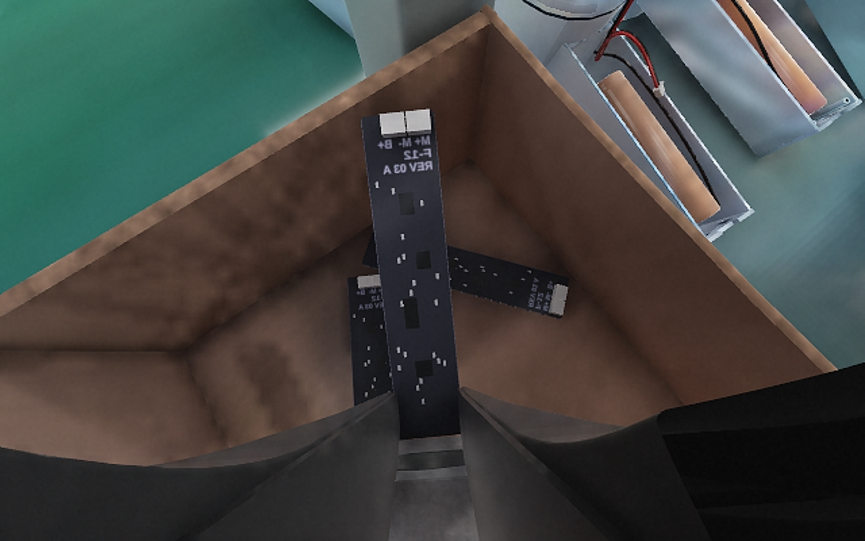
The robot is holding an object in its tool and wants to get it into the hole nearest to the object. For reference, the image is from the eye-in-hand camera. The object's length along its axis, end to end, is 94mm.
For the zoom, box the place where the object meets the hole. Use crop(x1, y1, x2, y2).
crop(300, 180, 640, 520)
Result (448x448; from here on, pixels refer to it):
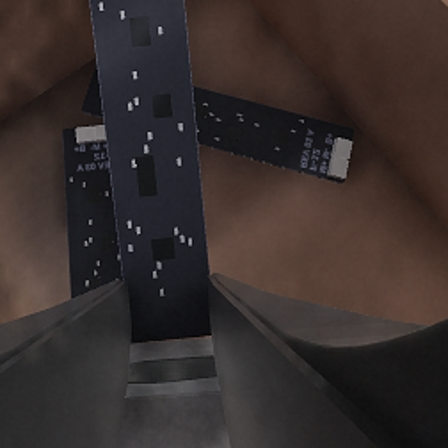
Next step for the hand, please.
Tilt the object's tail end 3° farther from the camera, pivoting on its leading end. Move the object 9 mm closer to the camera. Then push it straight in.
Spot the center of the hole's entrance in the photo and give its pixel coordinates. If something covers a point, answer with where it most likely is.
(176, 369)
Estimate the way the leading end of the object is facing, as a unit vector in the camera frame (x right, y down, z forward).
[0.10, 0.99, 0.13]
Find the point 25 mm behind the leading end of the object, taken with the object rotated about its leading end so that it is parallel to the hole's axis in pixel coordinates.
(164, 233)
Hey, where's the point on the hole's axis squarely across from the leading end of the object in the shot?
(176, 361)
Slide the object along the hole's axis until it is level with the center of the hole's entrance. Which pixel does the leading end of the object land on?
(173, 345)
